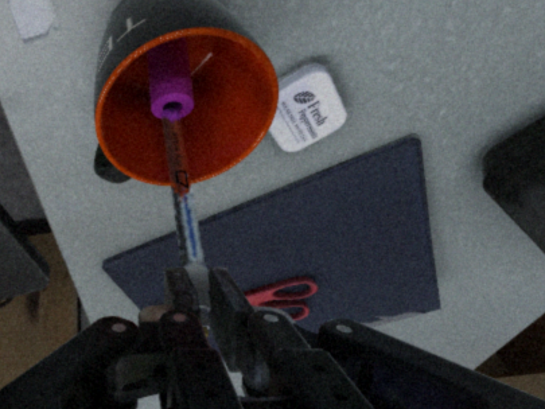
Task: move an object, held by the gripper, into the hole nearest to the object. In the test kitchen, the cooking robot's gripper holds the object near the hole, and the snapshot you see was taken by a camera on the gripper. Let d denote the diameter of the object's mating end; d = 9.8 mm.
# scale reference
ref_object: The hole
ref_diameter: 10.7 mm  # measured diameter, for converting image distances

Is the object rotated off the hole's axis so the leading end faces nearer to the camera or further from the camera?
Further

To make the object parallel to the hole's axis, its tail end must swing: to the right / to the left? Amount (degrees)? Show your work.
Leading end at (170, 114)
50 mm back along its center line: (180, 182)
If it were straight, that would be at (177, 196)
The difference has a component of 4.2 px to the right
At about 2.06 px/mm, that's 4.2 / 2.06 = 2.0 mm
Its tail end leans asin(2.0 / 50) = 2° that way, so its leading end points to the left
Answer: 2° left

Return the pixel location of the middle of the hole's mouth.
(172, 107)

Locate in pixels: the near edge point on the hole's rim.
(172, 101)

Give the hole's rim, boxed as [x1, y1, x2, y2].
[162, 101, 182, 113]

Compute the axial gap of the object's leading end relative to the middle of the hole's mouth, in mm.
2.3

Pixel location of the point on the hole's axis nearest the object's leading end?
(172, 111)
